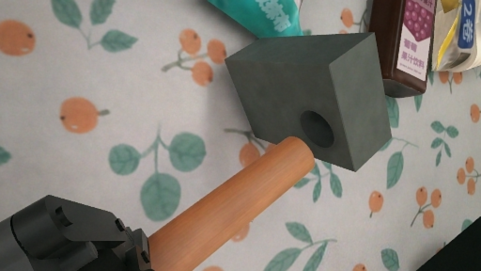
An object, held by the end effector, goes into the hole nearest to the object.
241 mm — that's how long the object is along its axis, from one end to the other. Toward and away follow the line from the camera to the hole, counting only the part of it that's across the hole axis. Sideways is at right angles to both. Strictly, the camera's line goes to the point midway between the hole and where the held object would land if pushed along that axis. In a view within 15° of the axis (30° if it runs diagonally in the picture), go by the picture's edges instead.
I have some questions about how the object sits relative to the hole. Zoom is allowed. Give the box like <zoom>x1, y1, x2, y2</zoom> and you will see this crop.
<zoom>200, 101, 370, 271</zoom>
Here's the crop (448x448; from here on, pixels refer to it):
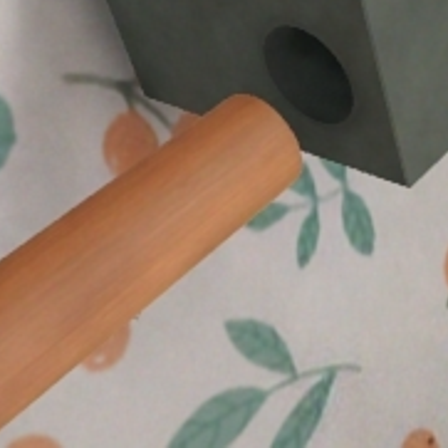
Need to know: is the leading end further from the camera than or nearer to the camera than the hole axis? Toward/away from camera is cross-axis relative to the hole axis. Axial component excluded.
further
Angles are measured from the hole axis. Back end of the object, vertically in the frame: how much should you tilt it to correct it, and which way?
2°, down
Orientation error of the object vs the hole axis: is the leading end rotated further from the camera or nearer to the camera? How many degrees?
further, 2°
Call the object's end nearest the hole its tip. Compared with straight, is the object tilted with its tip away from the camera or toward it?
It's tilted with its tip away from the camera.
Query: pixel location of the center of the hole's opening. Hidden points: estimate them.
(307, 75)
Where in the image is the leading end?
(264, 137)
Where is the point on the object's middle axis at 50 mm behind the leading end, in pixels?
(111, 255)
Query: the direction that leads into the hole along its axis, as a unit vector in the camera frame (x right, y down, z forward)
[0.75, -0.54, 0.39]
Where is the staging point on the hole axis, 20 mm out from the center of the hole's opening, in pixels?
(251, 120)
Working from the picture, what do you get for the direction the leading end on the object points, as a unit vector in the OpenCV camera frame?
[0.76, -0.50, 0.42]
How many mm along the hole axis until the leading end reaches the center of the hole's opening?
15 mm
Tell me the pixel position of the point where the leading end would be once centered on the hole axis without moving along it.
(264, 110)
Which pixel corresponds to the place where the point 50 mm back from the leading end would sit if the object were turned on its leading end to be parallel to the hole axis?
(113, 262)
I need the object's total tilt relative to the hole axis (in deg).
3°
